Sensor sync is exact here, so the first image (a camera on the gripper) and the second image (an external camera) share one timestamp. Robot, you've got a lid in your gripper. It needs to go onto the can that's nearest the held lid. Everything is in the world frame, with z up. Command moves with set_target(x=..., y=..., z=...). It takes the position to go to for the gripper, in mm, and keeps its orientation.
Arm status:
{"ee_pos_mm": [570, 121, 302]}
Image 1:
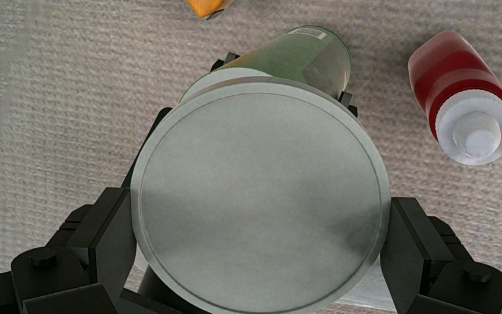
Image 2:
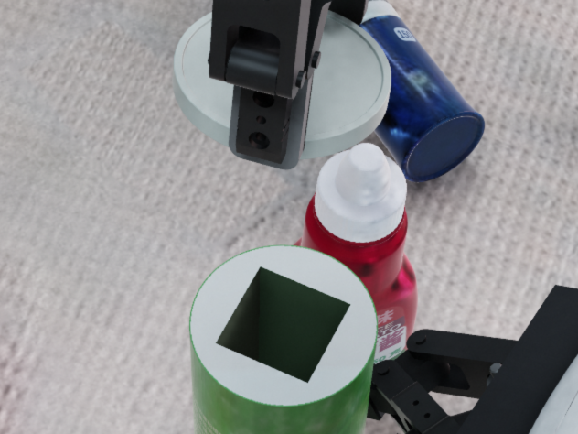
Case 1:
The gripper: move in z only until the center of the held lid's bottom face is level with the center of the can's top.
set_target(x=570, y=121, z=210)
